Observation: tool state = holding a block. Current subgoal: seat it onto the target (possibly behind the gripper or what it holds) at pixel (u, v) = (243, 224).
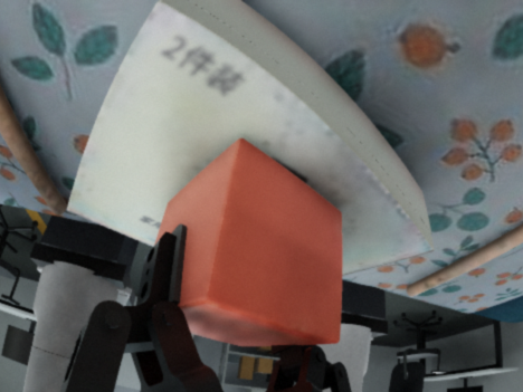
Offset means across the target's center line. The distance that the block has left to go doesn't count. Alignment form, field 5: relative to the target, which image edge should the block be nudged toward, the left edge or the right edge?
Left edge
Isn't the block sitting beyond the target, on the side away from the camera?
No
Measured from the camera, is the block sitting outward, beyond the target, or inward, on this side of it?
Inward
